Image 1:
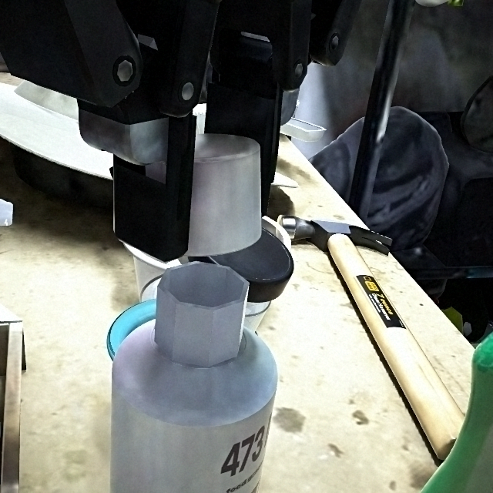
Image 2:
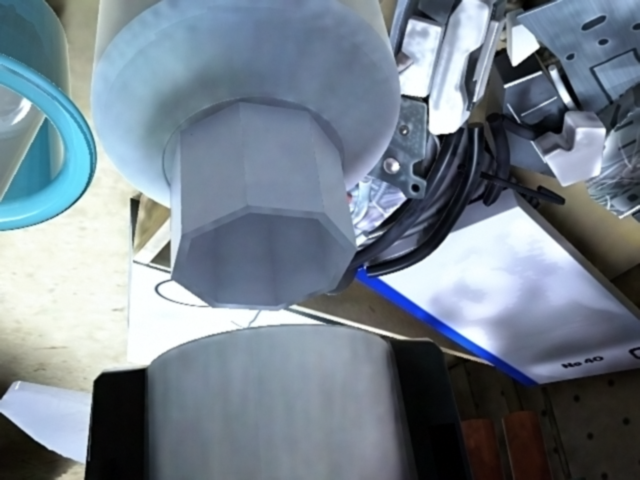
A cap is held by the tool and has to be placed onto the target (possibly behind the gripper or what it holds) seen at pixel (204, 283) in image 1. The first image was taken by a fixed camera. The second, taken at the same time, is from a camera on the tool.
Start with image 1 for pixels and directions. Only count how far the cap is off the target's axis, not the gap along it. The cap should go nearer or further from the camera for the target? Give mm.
Nearer, 1.6 mm.
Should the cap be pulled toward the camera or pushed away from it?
pulled
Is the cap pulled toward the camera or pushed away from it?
pushed
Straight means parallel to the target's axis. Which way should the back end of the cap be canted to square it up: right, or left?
It should be canted right.
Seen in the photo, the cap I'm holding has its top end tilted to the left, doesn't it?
Yes
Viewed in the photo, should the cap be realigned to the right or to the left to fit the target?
Right
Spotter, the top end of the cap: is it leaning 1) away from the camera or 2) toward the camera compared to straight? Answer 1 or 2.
1
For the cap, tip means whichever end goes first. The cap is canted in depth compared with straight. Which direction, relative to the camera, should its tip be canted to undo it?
Away from the camera
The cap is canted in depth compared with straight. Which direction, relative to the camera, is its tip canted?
Toward the camera
